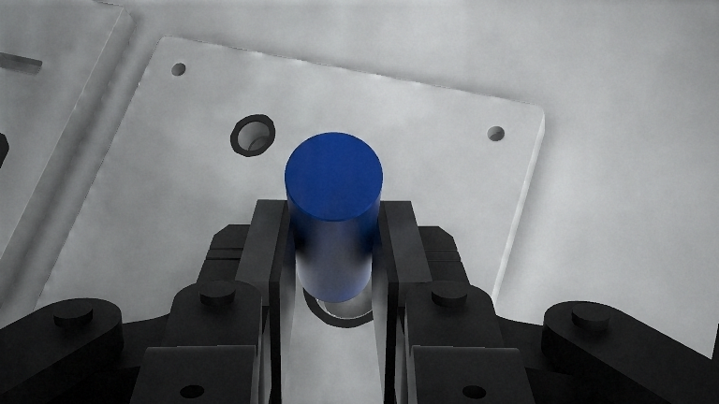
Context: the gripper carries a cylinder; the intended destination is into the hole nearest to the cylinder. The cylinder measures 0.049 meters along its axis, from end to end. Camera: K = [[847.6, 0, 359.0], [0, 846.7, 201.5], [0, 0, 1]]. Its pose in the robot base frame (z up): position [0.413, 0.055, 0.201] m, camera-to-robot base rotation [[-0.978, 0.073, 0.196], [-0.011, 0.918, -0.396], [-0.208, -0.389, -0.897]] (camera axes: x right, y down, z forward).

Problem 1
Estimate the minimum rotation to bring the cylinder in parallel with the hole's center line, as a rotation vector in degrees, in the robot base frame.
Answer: [1, 14, 0]
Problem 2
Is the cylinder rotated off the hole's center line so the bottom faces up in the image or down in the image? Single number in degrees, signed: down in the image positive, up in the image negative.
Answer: -1
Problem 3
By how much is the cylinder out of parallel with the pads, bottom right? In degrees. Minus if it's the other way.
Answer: 0
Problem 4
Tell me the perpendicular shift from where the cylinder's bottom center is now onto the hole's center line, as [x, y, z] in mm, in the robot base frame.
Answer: [0.5, -1.9, 0.0]
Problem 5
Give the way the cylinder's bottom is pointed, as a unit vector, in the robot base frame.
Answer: [0.23, -0.02, -0.97]
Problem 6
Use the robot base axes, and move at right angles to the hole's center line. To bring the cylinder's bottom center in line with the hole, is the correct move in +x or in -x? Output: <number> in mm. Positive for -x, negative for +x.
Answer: -1
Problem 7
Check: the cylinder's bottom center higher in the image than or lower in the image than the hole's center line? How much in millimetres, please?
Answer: Lower, 2 mm
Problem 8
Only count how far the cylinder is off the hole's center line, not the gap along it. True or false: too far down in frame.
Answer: True
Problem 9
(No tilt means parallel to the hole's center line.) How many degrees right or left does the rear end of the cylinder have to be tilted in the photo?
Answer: 13° left.
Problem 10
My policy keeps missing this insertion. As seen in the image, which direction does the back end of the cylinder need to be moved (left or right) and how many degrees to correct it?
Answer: Left, 13 degrees
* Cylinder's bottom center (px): (334, 267)
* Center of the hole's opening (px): (349, 283)
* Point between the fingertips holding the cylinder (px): (333, 263)
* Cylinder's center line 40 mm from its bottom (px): (333, 196)
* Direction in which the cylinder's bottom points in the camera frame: [-0.03, 0.38, 0.93]
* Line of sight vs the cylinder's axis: 18°
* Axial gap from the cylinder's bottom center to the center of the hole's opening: 17 mm
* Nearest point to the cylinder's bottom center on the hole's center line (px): (332, 259)
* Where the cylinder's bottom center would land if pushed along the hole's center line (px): (351, 290)
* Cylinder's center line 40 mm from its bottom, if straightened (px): (280, 194)
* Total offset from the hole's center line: 2 mm
